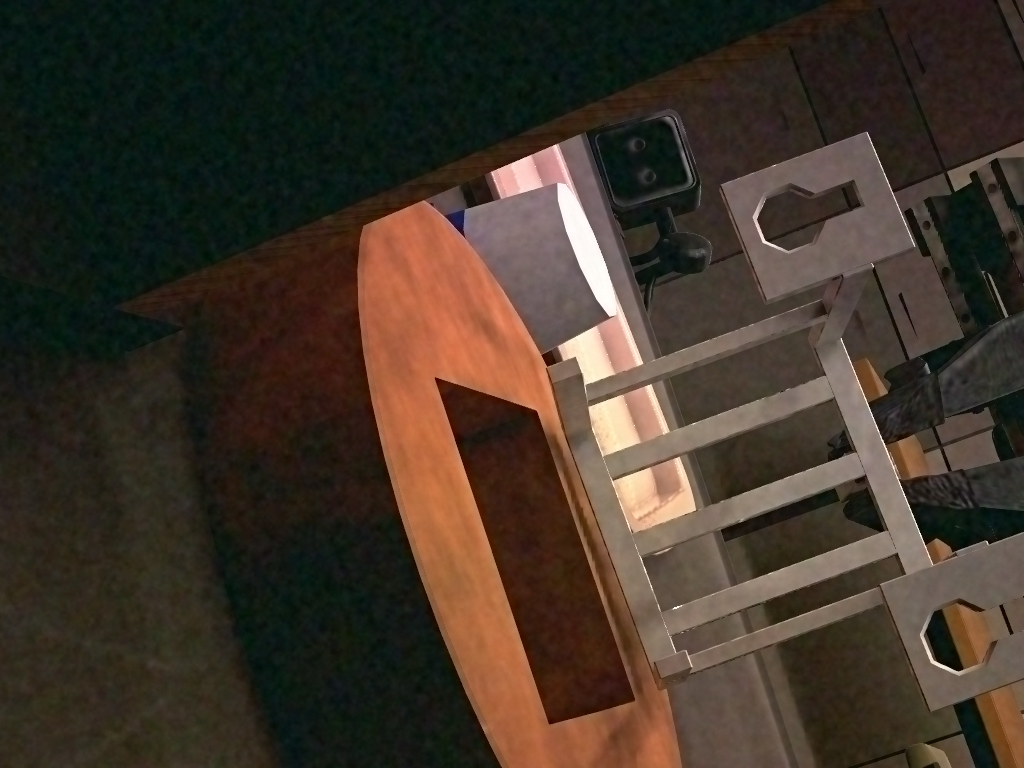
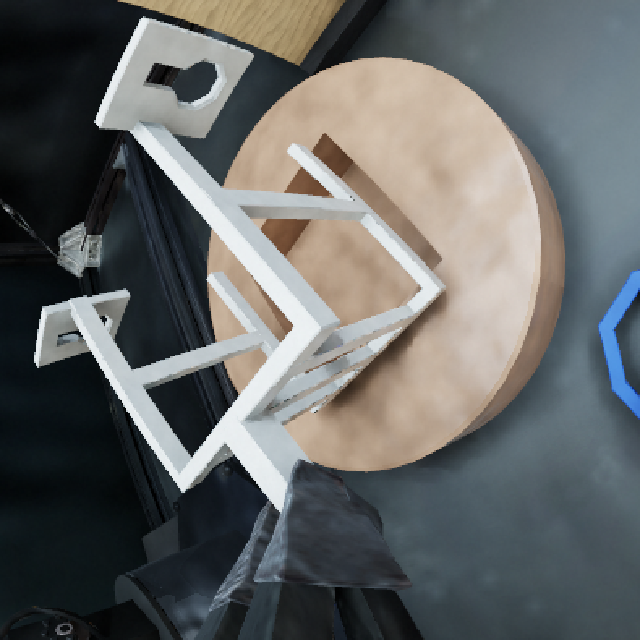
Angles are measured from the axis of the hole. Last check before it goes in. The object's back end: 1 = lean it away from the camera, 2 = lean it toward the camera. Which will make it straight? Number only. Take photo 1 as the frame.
2

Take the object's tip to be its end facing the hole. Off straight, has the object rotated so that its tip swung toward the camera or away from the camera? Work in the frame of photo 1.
Toward the camera

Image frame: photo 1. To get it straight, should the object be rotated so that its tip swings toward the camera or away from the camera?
Away from the camera

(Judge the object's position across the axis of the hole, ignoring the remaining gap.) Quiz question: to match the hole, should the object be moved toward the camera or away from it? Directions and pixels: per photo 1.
Toward it

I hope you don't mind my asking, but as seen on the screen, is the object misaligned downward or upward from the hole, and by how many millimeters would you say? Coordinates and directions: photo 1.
Downward, 2.6 mm
